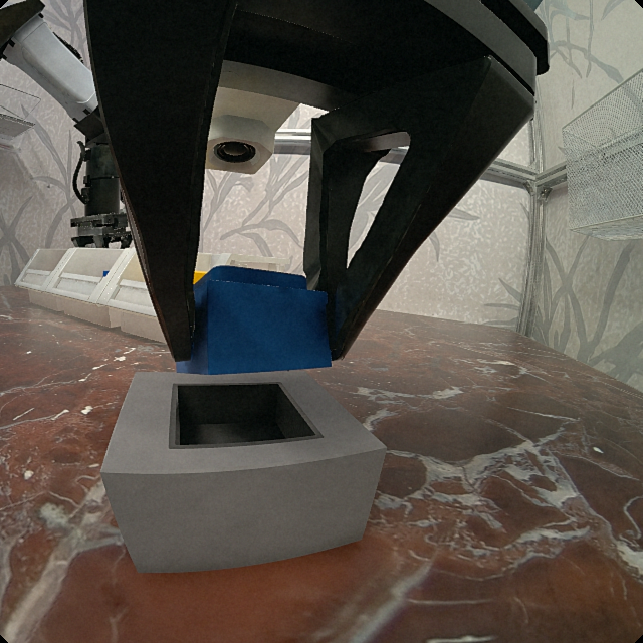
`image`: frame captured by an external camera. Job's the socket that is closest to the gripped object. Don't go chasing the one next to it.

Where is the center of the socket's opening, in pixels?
(236, 408)
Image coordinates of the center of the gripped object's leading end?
(247, 371)
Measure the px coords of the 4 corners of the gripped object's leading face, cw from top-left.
(176, 372), (270, 368), (332, 366), (209, 375)
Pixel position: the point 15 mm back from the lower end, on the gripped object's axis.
(245, 315)
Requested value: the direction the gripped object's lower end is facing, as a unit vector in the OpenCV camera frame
[0.06, 0.99, -0.12]
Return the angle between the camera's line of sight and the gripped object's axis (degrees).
89
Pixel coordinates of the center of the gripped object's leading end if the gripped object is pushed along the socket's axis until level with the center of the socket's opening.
(246, 406)
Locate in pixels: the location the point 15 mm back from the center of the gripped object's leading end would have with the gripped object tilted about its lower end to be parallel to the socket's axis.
(250, 315)
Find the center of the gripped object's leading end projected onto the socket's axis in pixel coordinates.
(237, 372)
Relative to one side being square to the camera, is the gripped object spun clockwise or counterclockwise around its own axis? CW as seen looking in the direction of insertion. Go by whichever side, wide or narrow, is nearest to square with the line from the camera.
Counterclockwise
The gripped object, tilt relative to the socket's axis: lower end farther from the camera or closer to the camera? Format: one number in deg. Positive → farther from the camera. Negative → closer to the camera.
-19
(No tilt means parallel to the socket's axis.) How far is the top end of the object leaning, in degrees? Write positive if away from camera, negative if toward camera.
+19°
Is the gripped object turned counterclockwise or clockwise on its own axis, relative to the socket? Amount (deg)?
15° counterclockwise
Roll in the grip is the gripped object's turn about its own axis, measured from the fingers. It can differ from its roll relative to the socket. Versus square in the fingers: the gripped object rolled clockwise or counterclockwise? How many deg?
13° counterclockwise
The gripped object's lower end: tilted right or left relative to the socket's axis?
Right
